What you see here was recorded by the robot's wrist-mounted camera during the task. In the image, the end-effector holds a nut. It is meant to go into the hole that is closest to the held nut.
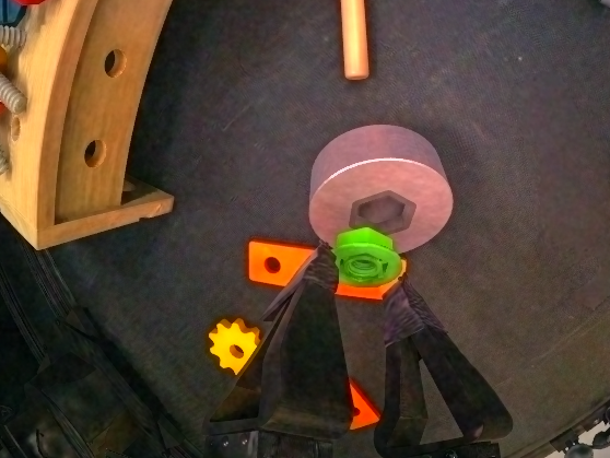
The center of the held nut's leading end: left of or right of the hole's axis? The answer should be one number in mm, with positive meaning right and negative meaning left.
-10.3

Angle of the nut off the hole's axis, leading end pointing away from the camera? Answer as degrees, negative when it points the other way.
1
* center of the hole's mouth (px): (382, 216)
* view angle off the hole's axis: 49°
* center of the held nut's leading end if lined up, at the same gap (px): (386, 243)
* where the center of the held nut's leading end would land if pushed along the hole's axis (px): (361, 218)
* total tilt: 6°
